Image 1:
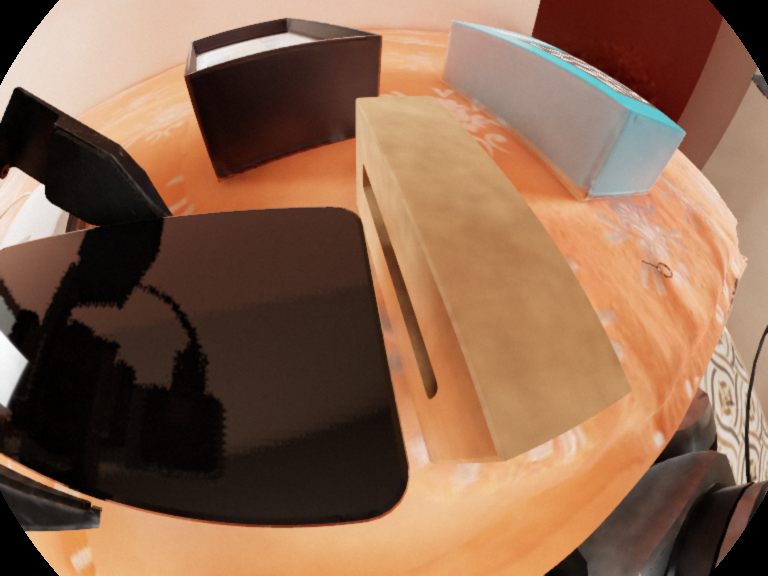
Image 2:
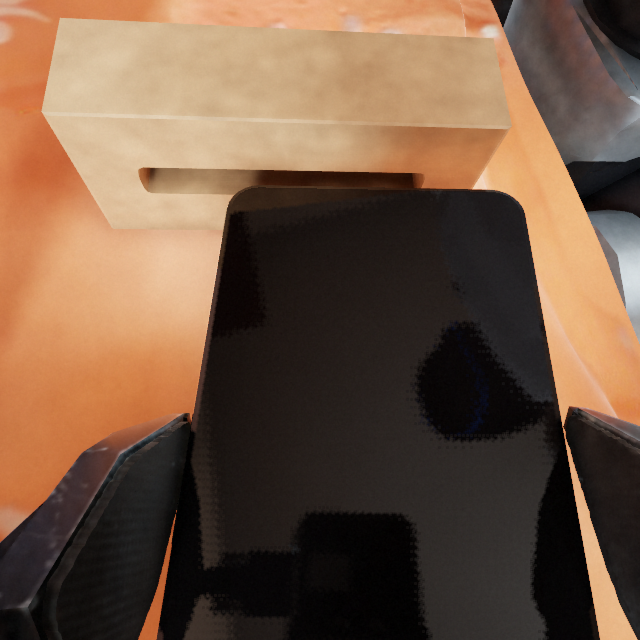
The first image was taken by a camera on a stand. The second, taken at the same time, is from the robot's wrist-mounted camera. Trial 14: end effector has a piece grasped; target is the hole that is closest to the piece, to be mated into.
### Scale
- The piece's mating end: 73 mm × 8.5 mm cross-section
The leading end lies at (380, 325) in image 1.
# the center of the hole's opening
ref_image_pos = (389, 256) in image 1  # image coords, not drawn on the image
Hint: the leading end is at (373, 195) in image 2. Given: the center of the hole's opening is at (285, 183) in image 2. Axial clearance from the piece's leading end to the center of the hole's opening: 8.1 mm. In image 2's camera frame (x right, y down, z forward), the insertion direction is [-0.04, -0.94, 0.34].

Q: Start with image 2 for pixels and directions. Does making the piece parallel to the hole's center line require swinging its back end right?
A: yes

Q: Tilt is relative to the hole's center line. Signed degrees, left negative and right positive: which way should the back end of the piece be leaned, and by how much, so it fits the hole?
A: +4°

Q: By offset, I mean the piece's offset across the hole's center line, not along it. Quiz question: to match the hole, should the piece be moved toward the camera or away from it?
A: Away from it

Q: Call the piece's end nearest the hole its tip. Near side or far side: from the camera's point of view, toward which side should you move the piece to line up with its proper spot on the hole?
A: Far side

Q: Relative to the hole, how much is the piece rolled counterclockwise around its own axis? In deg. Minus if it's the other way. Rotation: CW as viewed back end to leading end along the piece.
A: 6

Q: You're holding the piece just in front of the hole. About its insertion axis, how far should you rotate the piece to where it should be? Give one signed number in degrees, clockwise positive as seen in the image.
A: +6°

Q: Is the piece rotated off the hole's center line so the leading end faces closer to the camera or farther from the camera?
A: farther

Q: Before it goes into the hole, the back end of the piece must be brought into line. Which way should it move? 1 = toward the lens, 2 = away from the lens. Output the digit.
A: 2

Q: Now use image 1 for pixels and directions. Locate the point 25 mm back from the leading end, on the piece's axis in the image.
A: (256, 331)

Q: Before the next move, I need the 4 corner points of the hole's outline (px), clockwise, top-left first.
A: (362, 161), (439, 390), (428, 402), (362, 187)

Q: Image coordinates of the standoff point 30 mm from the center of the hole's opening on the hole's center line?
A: (277, 275)

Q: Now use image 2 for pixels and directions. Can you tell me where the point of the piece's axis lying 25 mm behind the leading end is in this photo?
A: (373, 279)

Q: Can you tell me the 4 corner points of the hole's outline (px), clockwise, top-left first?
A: (134, 167), (427, 173), (416, 197), (146, 193)

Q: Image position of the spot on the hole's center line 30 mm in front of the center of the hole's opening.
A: (286, 285)

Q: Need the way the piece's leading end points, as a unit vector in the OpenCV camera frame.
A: [0.05, -0.90, 0.44]

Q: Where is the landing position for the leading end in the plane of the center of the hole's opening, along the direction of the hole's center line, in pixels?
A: (370, 168)

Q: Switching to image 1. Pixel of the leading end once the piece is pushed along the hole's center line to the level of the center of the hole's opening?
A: (418, 317)

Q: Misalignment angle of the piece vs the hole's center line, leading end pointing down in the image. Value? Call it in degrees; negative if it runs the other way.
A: 7

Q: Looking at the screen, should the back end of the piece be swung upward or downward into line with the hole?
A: downward
